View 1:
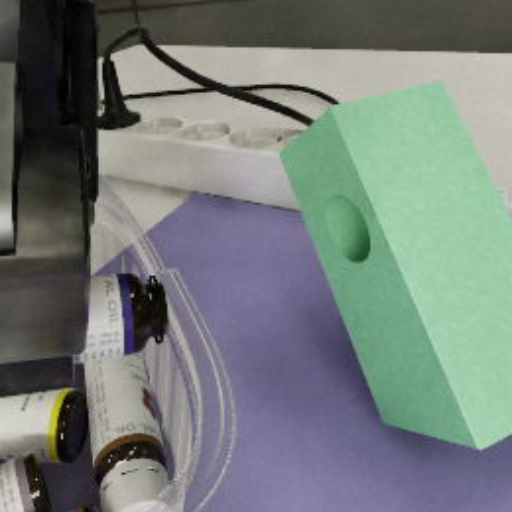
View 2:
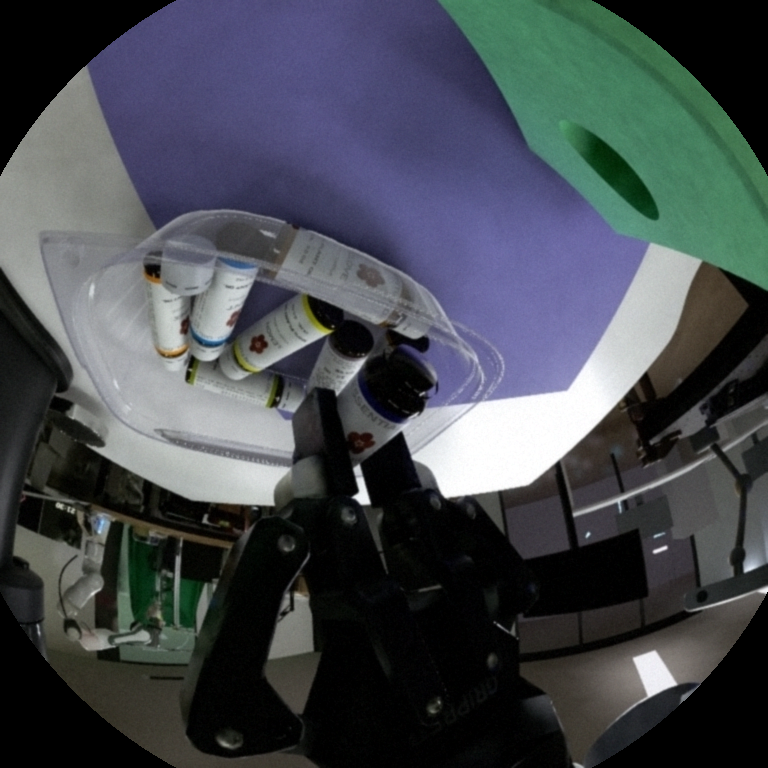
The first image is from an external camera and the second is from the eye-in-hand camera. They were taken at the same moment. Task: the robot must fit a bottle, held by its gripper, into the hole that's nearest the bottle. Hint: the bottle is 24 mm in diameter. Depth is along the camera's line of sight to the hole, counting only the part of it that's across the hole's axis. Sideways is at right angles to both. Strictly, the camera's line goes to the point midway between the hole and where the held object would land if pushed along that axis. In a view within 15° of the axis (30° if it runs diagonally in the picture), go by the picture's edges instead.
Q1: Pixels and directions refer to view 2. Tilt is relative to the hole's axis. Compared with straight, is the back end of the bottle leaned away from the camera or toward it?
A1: Toward the camera

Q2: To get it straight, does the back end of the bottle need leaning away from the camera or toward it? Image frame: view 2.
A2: Away from the camera

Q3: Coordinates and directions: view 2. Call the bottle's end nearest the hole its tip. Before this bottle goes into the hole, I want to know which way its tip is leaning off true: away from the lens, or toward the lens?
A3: Away from the lens

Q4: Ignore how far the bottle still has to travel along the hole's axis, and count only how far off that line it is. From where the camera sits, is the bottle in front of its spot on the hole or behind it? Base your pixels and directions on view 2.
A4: behind

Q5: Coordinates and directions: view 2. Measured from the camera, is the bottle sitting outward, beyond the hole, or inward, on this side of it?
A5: Outward
